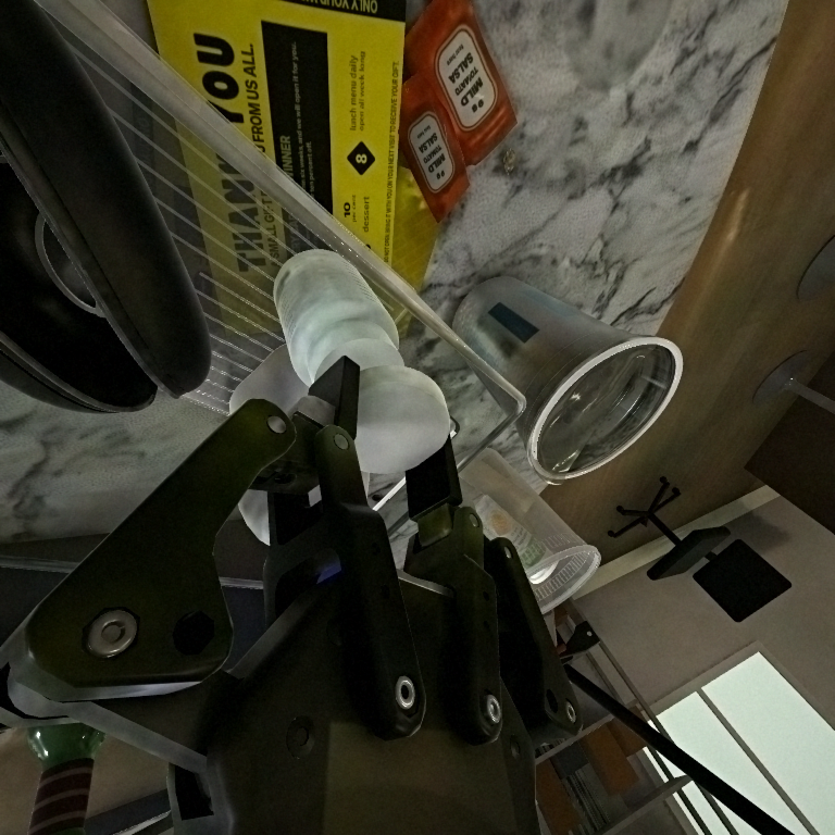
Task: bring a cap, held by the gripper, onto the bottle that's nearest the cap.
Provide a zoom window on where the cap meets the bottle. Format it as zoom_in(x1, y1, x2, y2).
zoom_in(230, 250, 470, 490)
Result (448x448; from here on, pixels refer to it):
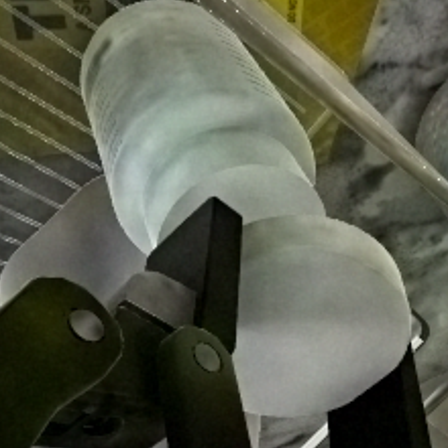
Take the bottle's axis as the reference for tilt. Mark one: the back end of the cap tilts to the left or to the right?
left
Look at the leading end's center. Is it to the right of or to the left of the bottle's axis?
Right
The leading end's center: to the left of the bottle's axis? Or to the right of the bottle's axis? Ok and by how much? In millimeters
2.7 mm right
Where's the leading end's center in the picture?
[292, 306]
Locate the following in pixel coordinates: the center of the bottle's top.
[245, 243]
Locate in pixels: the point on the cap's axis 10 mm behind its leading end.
[296, 339]
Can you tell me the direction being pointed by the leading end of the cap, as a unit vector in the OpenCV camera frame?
[-0.13, -0.66, 0.74]
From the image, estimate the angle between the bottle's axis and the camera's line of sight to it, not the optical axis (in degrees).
38
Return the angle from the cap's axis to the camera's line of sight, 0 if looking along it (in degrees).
41
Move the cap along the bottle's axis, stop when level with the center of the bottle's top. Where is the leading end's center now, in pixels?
[256, 239]
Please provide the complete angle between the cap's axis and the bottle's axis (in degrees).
15
